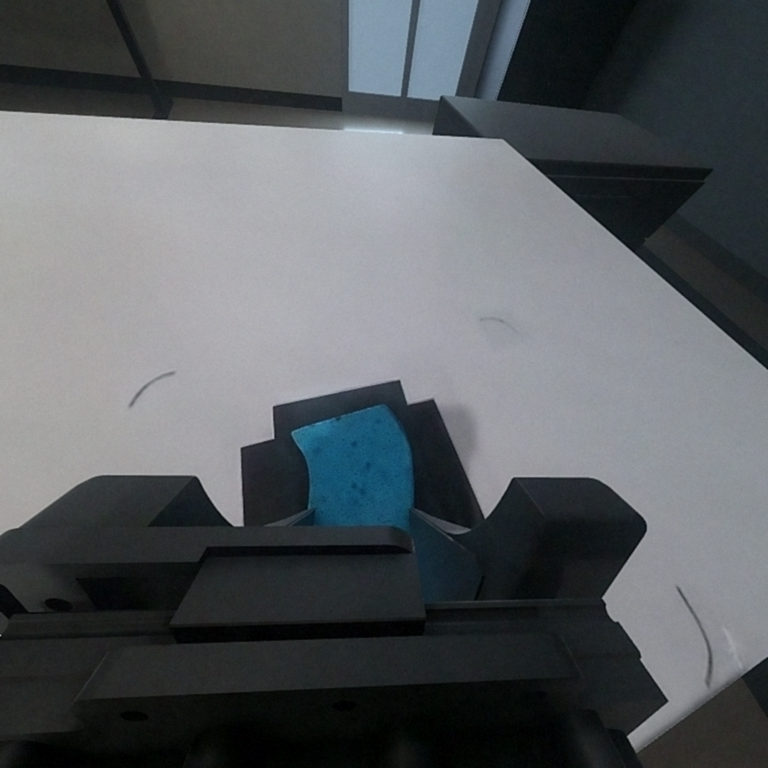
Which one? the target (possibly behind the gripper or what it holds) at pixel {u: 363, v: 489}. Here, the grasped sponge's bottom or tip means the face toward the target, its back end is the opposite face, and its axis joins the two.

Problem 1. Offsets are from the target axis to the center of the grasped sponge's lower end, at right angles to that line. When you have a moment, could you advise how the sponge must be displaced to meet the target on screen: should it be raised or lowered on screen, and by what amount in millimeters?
Raised, 10 mm

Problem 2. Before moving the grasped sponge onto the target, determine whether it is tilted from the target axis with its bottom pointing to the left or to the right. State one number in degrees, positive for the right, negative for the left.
+1

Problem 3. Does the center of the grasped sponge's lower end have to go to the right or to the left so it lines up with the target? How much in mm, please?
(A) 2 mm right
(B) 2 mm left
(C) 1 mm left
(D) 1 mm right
A

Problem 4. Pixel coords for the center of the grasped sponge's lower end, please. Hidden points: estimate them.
[360, 505]

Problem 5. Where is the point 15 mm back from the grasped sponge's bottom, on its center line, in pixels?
[361, 502]

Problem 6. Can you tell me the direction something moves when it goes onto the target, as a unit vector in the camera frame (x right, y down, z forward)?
[-0.12, 0.50, 0.86]

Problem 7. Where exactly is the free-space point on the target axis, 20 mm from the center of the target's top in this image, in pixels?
[365, 484]

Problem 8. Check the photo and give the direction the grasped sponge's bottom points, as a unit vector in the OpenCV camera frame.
[-0.10, 0.51, 0.85]

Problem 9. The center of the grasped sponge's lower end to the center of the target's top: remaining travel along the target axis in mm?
Can't tell exactly when looking along the axis: about 0 to 15 mm. A look from the side would settle it.

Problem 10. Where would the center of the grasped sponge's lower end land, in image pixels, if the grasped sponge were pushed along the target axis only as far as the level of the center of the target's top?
[360, 506]
